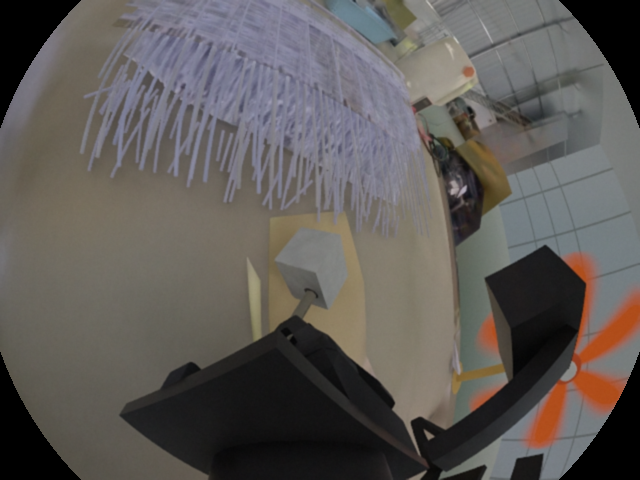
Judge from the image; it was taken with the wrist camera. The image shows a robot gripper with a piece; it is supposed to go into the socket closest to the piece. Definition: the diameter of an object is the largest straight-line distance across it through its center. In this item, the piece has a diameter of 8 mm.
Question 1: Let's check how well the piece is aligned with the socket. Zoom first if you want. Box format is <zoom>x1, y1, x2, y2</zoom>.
<zoom>280, 260, 380, 360</zoom>
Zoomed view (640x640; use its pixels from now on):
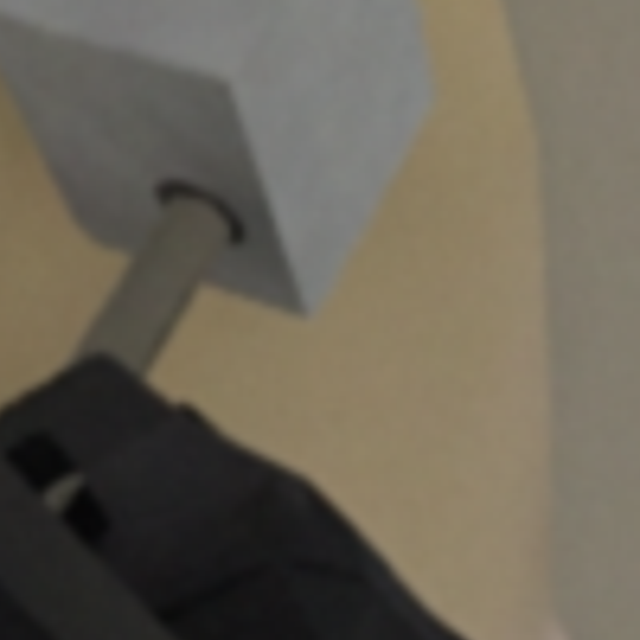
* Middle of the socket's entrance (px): [199, 213]
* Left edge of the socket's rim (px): [162, 189]
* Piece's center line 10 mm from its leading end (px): [159, 283]
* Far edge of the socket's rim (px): [190, 228]
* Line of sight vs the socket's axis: 65°
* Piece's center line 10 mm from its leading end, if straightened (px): [156, 285]
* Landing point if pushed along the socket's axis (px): [214, 194]

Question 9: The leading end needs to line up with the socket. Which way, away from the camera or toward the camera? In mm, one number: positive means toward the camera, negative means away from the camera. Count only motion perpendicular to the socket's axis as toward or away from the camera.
-6.6

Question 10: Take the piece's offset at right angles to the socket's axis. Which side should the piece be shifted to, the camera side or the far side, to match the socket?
The far side, 6.6 mm.

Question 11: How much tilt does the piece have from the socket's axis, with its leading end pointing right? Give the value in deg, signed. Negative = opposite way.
-1
